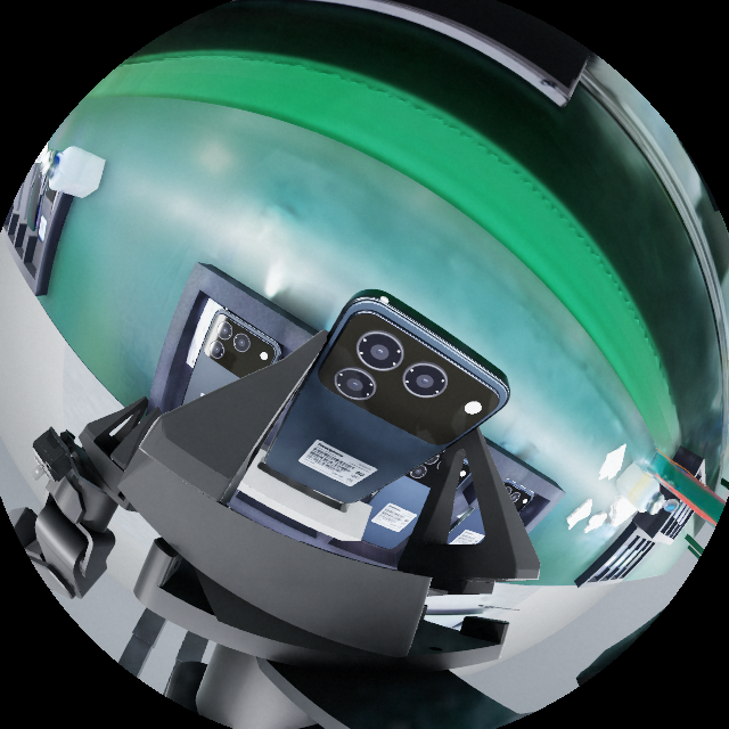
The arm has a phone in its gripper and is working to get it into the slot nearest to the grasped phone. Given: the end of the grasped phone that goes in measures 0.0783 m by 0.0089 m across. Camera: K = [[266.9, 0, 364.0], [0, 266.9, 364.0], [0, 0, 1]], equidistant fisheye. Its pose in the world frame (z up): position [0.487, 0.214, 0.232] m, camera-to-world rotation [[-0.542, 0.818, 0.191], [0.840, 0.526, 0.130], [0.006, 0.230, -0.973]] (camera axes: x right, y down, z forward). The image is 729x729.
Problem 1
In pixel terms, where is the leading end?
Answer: [308, 482]
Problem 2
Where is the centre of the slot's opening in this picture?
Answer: [304, 486]
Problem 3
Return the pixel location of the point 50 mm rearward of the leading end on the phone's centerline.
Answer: [332, 460]
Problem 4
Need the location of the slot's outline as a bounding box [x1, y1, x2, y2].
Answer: [255, 454, 351, 514]
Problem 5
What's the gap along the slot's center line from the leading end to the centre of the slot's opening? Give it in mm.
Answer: Unclear at this size: probably 0 to 9 mm. A closer look would settle it.
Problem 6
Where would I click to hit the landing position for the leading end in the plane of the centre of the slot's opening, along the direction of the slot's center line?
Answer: [307, 483]
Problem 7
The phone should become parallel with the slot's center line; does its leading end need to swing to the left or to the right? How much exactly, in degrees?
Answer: Right, 1°
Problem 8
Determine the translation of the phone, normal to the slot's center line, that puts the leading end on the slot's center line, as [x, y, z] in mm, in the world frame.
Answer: [1.9, -1.1, 2.8]
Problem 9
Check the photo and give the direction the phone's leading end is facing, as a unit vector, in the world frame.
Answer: [0.89, 0.02, -0.46]
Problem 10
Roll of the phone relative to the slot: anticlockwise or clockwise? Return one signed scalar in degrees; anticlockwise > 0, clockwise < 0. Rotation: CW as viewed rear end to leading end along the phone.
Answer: 2
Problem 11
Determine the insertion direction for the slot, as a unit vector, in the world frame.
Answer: [0.83, 0.00, -0.56]
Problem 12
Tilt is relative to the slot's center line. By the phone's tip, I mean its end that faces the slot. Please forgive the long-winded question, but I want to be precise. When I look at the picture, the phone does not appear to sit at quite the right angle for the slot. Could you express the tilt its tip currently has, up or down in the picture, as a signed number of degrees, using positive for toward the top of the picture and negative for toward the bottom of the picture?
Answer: -7°
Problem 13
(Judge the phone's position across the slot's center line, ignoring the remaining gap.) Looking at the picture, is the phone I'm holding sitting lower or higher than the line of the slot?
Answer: higher
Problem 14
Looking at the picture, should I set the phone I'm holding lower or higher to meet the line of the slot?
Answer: lower
